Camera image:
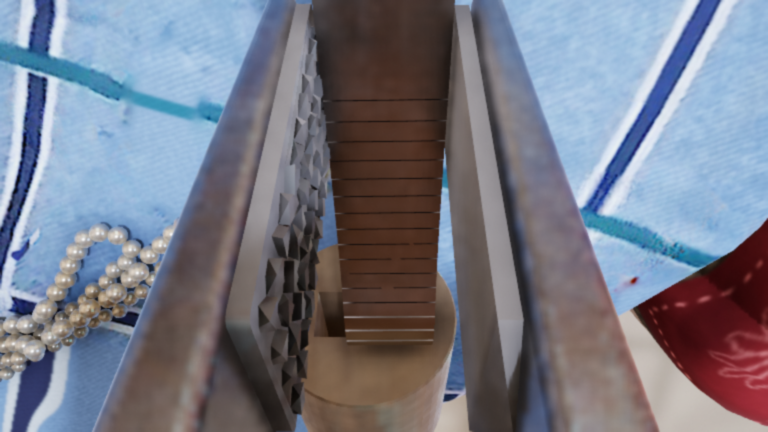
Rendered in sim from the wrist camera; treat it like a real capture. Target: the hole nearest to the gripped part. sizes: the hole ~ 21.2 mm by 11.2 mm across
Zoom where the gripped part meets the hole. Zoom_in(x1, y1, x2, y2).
zoom_in(210, 62, 580, 432)
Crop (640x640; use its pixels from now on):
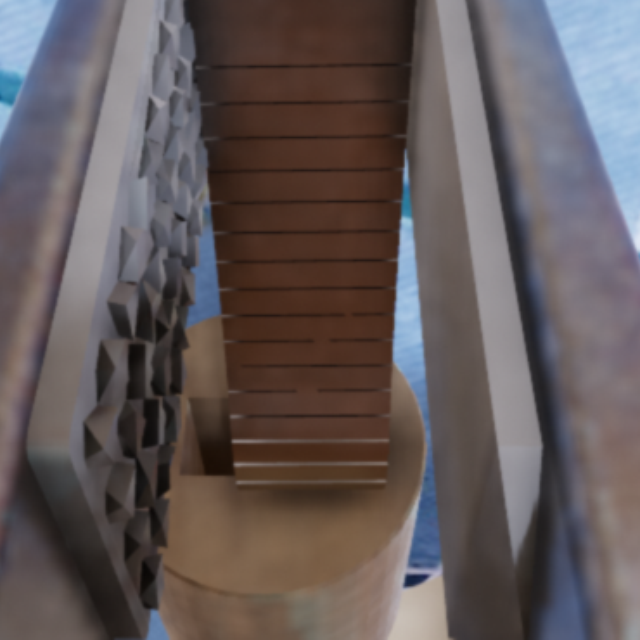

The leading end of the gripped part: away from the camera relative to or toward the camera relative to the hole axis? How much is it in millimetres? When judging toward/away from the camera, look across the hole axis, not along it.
6.7 mm toward

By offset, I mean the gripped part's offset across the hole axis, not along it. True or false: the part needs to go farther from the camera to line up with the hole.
True

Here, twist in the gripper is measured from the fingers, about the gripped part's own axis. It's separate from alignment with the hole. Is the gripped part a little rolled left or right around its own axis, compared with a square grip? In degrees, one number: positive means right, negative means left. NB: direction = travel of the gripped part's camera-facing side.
1

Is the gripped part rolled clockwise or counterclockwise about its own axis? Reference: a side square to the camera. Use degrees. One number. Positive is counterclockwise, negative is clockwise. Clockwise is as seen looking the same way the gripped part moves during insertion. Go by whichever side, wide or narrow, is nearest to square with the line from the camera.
-1

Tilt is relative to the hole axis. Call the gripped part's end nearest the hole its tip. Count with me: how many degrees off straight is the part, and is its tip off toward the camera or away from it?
13 degrees, toward the camera.

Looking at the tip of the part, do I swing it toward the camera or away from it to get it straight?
Away

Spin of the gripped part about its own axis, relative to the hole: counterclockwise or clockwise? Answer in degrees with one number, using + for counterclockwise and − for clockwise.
1

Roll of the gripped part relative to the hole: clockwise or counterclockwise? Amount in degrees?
1° counterclockwise

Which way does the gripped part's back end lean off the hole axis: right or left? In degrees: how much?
1° right

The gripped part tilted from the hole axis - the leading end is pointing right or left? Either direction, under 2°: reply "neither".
neither
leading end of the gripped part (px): (311, 481)
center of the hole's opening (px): (265, 436)
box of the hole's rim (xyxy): [179, 397, 347, 477]
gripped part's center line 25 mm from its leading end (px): (308, 334)
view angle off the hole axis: 28°
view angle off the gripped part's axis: 39°
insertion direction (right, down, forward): [0.02, 0.61, 0.79]
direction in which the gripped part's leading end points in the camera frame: [0.02, 0.78, 0.63]
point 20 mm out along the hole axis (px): (256, 352)
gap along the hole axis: 0.1 mm
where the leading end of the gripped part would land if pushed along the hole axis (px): (311, 481)
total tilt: 13°
